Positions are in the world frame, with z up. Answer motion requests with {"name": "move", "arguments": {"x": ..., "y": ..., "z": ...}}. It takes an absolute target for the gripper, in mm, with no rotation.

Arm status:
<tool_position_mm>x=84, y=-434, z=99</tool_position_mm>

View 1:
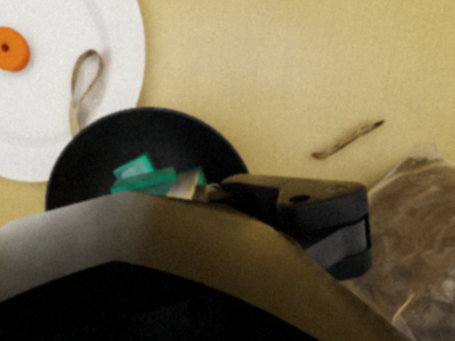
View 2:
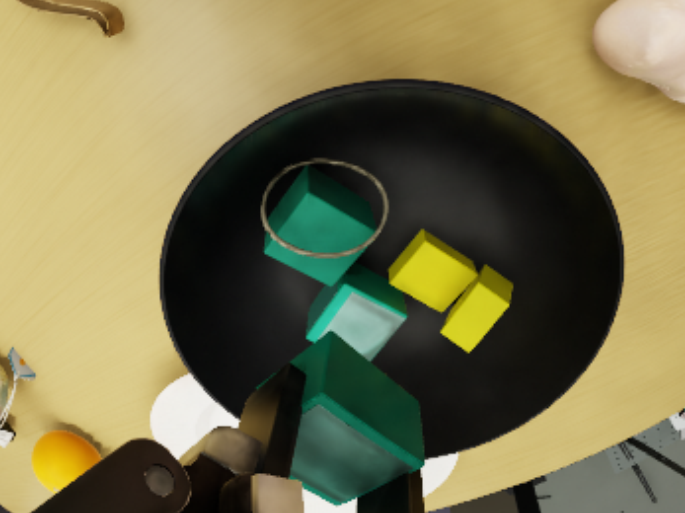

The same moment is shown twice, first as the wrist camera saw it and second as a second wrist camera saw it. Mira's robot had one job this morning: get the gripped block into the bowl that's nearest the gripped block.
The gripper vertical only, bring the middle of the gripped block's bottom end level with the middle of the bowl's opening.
{"name": "move", "arguments": {"x": 84, "y": -434, "z": 80}}
